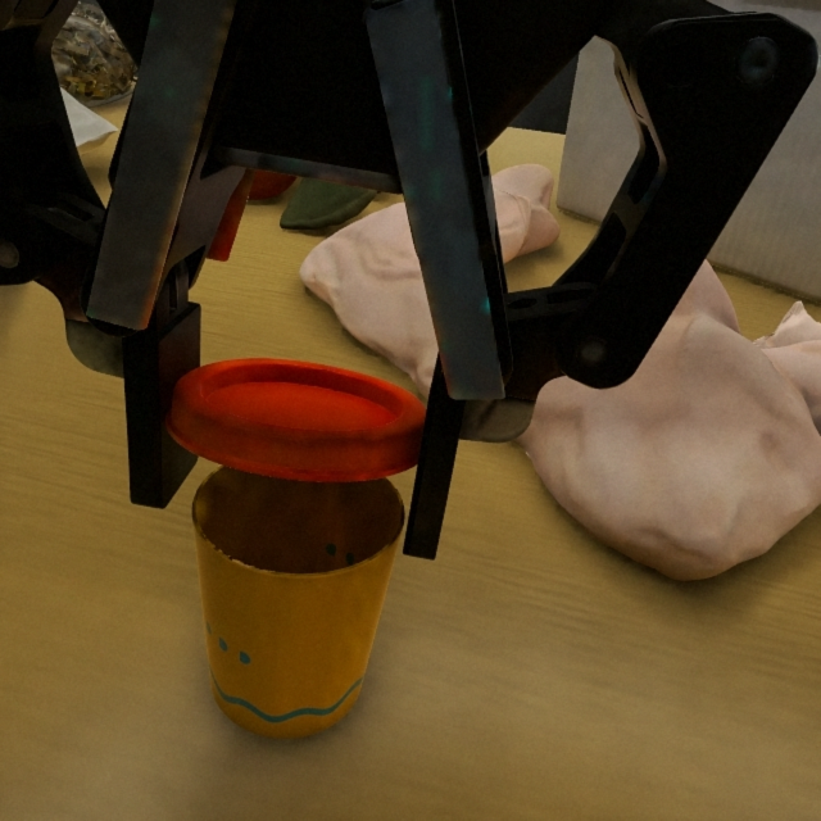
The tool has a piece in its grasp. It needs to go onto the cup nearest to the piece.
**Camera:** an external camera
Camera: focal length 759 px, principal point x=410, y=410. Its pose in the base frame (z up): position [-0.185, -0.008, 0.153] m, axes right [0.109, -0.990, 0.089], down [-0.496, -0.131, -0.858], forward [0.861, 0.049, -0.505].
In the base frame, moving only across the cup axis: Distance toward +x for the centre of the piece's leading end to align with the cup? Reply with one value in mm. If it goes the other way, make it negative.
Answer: 0.4
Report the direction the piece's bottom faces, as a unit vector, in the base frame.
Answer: [-0.22, 0.02, -0.98]
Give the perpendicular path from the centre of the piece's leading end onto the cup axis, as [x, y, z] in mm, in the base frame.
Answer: [0.4, 0.0, 0.0]
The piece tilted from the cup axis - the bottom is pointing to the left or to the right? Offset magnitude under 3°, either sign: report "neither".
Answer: Left
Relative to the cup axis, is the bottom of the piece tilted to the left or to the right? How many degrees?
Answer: Left, 4°
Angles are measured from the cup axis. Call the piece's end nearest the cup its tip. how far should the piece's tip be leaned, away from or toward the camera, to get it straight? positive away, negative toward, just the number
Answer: +12°
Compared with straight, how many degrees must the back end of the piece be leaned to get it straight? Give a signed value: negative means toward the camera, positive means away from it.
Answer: -12°
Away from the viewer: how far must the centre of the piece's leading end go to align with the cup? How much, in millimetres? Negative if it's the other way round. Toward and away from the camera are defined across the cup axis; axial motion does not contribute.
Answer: 0.4
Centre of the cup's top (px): x=299, y=504
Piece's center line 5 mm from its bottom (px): x=302, y=406
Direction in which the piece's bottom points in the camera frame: [-0.13, 0.94, 0.31]
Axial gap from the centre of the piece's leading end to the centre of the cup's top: 19.2 mm
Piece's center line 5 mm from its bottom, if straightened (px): x=300, y=408
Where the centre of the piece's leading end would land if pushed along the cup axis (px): x=299, y=505
